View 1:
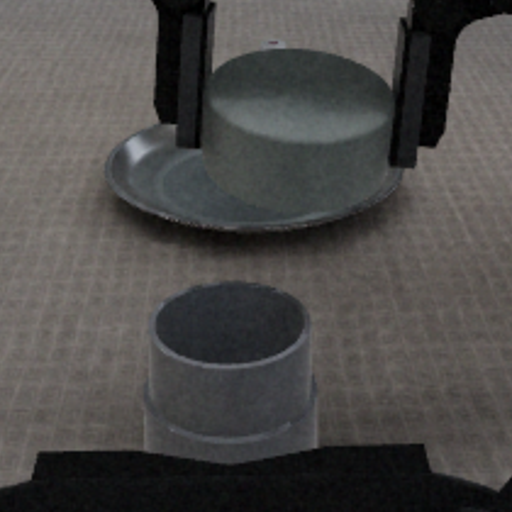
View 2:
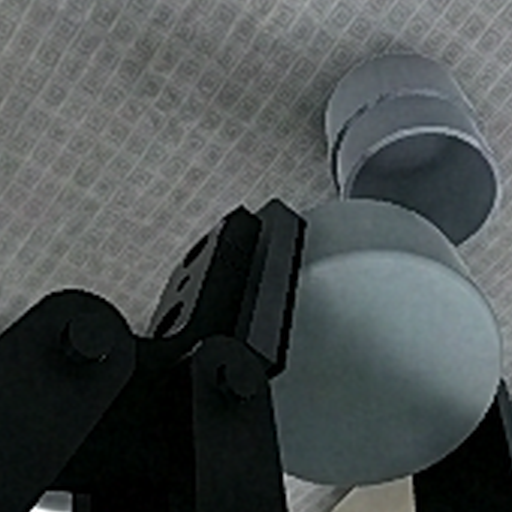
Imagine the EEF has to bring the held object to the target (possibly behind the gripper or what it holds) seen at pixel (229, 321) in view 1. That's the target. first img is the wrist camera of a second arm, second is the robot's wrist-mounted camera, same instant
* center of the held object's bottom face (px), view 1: (294, 159)
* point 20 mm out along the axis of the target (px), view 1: (228, 255)
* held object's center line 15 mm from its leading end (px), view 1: (298, 112)
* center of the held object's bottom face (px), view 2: (350, 309)
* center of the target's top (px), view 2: (423, 198)
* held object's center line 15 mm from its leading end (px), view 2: (361, 354)
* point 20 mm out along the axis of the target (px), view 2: (438, 243)
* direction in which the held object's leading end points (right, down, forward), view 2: [-0.12, -0.31, 0.94]
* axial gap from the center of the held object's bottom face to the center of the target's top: 41.5 mm
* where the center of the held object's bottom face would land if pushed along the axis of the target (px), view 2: (337, 201)
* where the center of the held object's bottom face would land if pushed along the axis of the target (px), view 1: (294, 292)
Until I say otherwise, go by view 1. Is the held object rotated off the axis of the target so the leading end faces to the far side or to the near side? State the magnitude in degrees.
far side, 10°
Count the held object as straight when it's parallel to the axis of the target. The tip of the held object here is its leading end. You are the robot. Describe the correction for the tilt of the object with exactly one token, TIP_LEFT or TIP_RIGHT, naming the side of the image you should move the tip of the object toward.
TIP_RIGHT
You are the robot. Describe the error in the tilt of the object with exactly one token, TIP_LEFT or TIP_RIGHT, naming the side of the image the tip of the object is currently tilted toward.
TIP_LEFT
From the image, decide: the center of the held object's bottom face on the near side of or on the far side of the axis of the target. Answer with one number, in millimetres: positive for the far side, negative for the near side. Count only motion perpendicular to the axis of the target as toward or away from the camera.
15.4
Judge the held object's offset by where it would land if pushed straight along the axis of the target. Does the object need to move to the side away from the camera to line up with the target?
No
